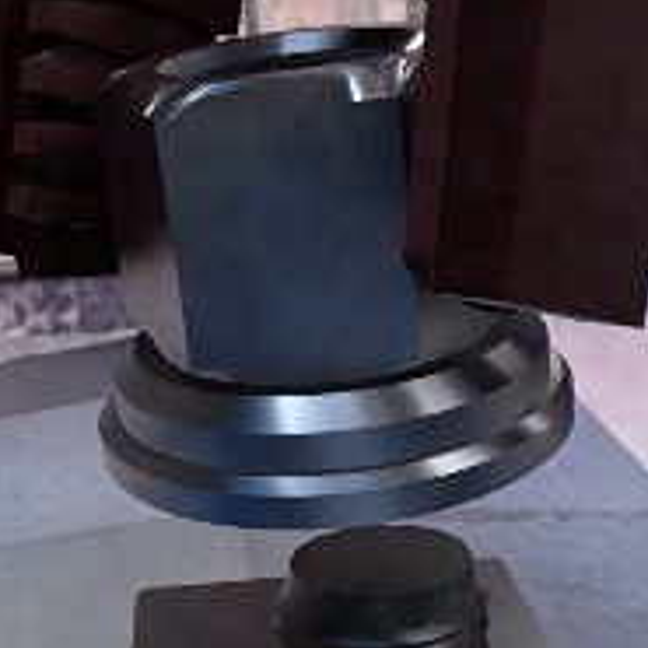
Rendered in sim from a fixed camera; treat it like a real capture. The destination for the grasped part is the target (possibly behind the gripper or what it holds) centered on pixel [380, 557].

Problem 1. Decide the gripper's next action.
Swing the grasped part's top 2° right and 6° farther from the camera, pivoting on its lower end. Move the grasped part 2.5 mm right and 2.5 mm closer to the camera. Then slide it straight on.

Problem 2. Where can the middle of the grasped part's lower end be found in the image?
[337, 419]

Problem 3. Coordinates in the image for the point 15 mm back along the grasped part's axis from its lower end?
[314, 203]

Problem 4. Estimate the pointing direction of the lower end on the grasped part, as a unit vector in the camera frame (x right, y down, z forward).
[0.16, 0.92, 0.36]

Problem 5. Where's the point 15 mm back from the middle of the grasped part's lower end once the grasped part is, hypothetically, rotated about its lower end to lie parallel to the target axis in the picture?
[322, 198]

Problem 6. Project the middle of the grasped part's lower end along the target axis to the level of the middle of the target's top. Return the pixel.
[344, 545]

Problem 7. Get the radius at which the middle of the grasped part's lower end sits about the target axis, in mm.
3.5

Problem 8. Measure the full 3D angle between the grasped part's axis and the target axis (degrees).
6
